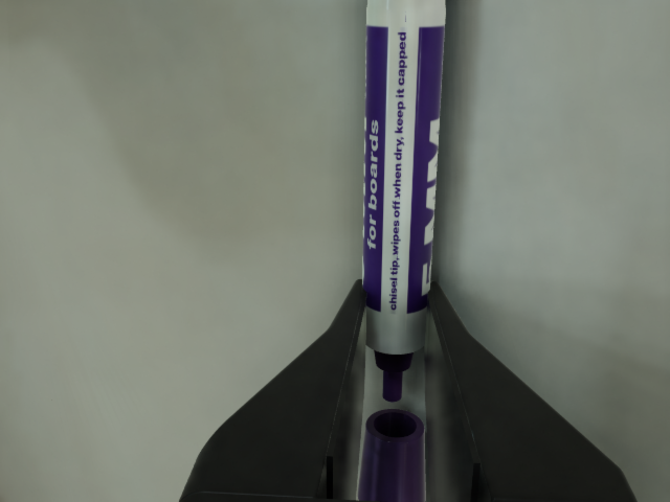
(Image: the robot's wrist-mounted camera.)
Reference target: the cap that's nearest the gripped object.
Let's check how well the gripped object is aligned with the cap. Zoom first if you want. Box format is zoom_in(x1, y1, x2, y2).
zoom_in(300, 300, 480, 480)
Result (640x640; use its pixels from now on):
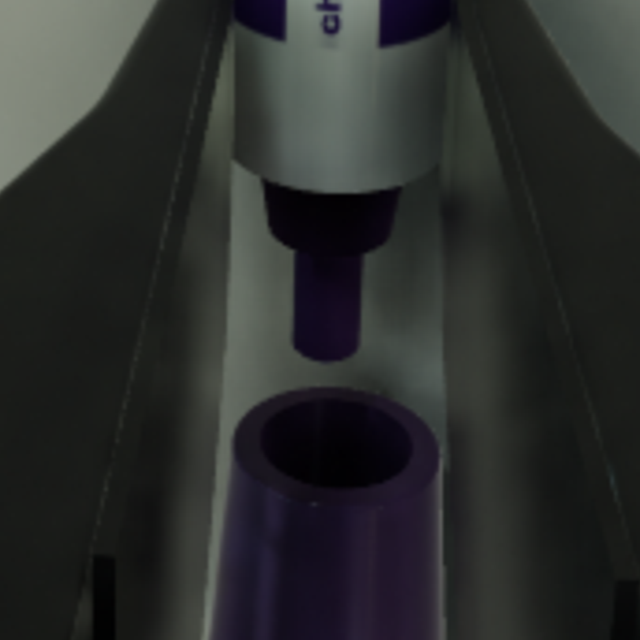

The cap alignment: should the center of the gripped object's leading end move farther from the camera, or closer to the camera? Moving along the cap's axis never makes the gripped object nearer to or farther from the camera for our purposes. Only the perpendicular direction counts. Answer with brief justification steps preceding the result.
Leading end at (325, 365), cap at (336, 442)
Gap along the axis ≈ 4.6 mm
Pushed straight in, it lands at (322, 417)
Its miss has a component of 24.1 px farther from the camera
Scale that way ≈ 7.84 px/mm
Offset = 24.1 / 7.84 = 3.1 mm
=> Closer

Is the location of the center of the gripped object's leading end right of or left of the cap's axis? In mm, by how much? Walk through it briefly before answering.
Leading end at (325, 365), cap at (336, 442)
Gap along the axis ≈ 4.6 mm
Pushed straight in, it lands at (322, 417)
Its miss has a component of 14.9 px left
Scale that way ≈ 13.6 px/mm
Offset = 14.9 / 13.6 = 1.1 mm
=> Left, 1.1 mm

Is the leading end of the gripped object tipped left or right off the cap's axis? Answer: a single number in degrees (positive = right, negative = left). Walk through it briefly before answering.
Leading end at (325, 365)
20 mm back along its center line: (333, 126)
If it were straight, that would be at (336, 122)
The difference has a component of 2.7 px left
At about 14.17 px/mm, that's 2.7 / 14.17 = 0.2 mm
Its back end leans asin(0.2 / 20) = 1° that way, so its leading end points right
=> 1

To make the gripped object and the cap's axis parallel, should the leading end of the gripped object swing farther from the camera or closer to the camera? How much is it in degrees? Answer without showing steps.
Closer, 2°

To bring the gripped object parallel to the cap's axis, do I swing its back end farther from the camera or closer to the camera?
Farther

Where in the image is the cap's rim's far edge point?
(338, 399)

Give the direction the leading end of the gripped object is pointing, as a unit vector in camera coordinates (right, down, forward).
[0.00, 0.93, 0.37]

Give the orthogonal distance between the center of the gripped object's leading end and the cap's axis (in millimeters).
3.3 mm
